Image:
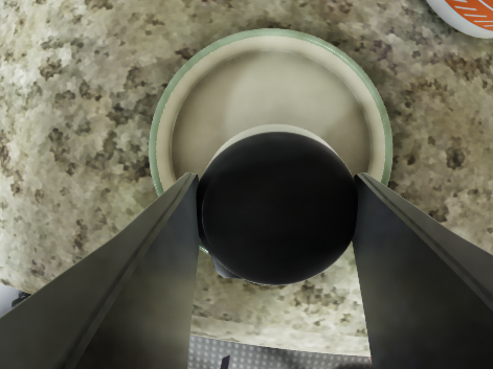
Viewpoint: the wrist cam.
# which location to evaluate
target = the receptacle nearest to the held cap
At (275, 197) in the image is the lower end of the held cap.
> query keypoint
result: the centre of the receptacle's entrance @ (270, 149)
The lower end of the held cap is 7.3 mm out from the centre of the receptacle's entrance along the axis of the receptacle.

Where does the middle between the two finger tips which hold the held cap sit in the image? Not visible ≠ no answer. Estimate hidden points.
(271, 182)

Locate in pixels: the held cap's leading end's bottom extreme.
(275, 261)

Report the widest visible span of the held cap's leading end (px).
146 px

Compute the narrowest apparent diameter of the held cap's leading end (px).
136 px

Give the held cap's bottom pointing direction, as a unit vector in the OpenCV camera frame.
[-0.04, -0.35, 0.93]

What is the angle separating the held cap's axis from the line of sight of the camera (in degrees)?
21°

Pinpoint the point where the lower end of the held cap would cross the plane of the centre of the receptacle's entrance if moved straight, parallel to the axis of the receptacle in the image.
(275, 194)

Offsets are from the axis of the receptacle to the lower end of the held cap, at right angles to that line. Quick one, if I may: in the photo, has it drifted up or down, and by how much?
Down, 12.9 mm

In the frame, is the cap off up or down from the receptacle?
down

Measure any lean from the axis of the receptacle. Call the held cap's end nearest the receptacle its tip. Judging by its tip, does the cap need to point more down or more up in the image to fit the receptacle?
down

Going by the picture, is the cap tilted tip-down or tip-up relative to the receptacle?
tip-up
